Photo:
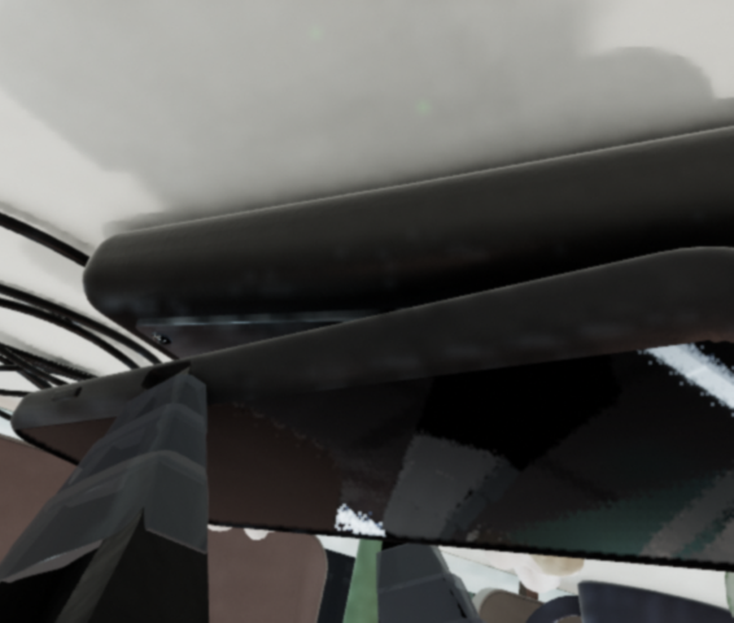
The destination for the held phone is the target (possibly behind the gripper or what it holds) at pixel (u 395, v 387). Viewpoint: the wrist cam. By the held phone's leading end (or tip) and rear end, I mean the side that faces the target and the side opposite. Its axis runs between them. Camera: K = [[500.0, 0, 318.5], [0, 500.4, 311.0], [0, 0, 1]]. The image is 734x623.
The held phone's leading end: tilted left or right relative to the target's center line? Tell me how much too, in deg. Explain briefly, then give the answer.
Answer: Leading end at (327, 438)
10 mm back along its center line: (317, 481)
If it were straight, that would be at (316, 482)
The difference has a component of 0.5 px right
At about 4.53 px/mm, that's 0.5 / 4.53 = 0.1 mm
Its rear end leans asin(0.1 / 10) = 1° that way, so its leading end points left
=> Left, 1°

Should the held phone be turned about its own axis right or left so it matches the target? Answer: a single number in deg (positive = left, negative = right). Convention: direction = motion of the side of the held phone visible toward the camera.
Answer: -10

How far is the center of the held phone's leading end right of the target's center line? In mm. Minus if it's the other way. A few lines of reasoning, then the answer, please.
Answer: Leading end at (327, 438), target at (395, 387)
Gap along the axis ≈ 15.0 mm
Pushed straight on, it lands at (341, 379)
Its miss has a component of 54.3 px left
Scale that way ≈ 4.18 px/mm
Offset = 54.3 / 4.18 = 13.0 mm
=> -13.0

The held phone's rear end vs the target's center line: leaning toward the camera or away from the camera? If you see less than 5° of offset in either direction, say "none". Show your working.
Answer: Leading end at (327, 438)
10 mm back along its center line: (317, 481)
If it were straight, that would be at (316, 482)
The difference has a component of 1.0 px toward the camera
At about 0.76 px/mm, that's 1.0 / 0.76 = 1.3 mm
Its rear end leans asin(1.3 / 10) = 7° that way, so its leading end points away from the camera
=> Toward

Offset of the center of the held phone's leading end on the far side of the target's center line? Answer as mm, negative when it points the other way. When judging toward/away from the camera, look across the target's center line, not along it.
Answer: 2.7

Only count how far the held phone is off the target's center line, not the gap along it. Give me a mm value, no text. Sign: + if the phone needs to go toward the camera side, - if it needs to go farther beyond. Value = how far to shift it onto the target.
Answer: 2.7
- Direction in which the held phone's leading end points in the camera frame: [0.23, -0.79, 0.57]
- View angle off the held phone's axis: 69°
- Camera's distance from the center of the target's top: 12.1 cm
